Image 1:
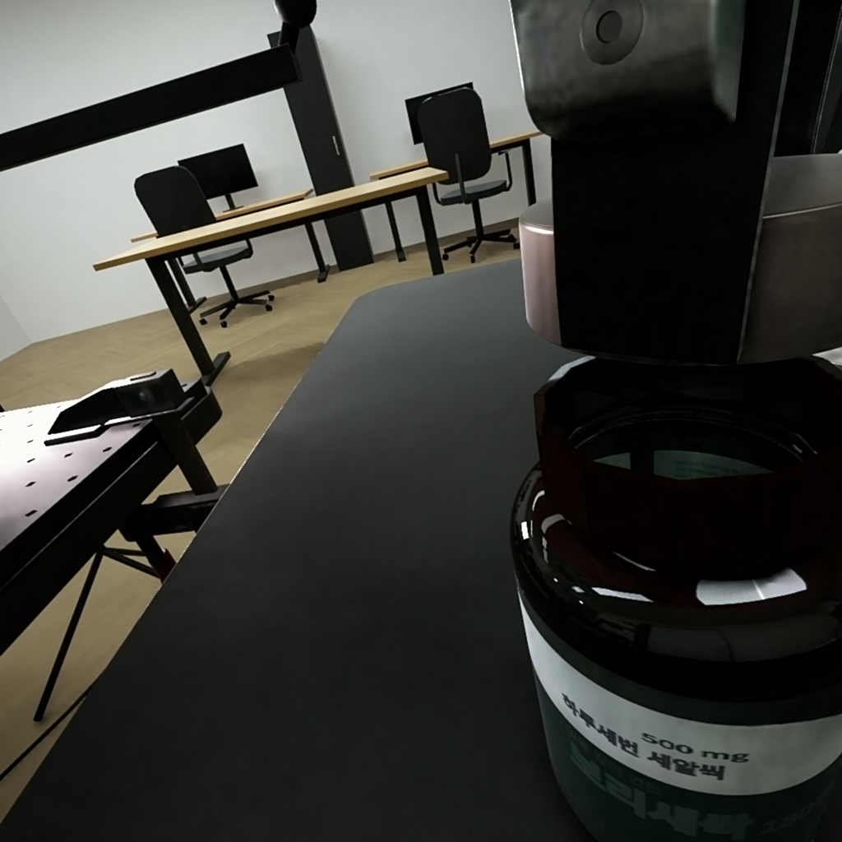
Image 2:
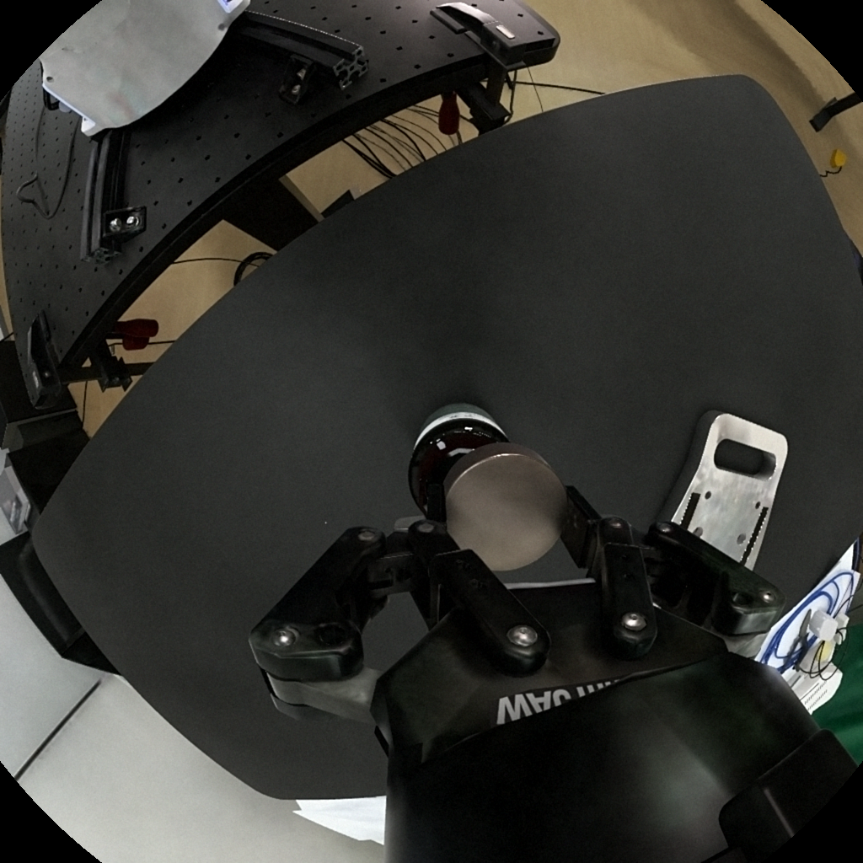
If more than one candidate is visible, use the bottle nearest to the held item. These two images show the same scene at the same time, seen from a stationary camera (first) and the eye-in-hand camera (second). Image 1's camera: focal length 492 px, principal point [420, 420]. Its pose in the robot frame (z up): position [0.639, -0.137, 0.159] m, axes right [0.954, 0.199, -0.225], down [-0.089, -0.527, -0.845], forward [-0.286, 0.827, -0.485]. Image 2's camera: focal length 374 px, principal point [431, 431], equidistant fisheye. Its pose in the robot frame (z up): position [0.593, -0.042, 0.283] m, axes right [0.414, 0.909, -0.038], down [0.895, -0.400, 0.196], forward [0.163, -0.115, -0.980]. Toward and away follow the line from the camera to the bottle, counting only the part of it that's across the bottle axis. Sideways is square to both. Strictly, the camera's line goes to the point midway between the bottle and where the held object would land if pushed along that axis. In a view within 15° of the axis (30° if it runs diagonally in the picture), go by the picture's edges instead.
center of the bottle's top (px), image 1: [680, 394]
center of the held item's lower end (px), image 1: [686, 299]
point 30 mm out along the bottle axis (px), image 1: [687, 200]
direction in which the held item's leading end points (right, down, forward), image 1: [0.17, 0.86, 0.49]
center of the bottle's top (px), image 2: [467, 496]
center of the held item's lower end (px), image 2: [499, 499]
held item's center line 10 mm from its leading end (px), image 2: [503, 509]
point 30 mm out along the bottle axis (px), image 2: [471, 522]
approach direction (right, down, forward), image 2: [0.04, -0.20, 0.98]
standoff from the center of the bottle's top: 11.1 mm
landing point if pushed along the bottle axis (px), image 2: [496, 491]
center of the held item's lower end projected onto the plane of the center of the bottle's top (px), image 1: [683, 357]
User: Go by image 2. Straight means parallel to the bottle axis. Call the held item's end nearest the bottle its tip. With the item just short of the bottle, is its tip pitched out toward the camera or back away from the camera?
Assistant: Out toward the camera
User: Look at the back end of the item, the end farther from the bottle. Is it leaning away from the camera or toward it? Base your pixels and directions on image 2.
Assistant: Away
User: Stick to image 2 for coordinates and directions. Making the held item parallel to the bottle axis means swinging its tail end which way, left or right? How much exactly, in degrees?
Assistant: 1° left
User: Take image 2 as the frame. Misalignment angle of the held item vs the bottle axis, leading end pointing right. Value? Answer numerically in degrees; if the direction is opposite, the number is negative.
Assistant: -1
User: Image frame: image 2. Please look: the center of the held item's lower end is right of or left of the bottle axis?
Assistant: right
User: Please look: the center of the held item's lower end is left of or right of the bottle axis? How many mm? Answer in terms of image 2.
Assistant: 13.9 mm right
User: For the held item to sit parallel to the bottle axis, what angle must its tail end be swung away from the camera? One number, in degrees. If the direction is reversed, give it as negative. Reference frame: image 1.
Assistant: -1
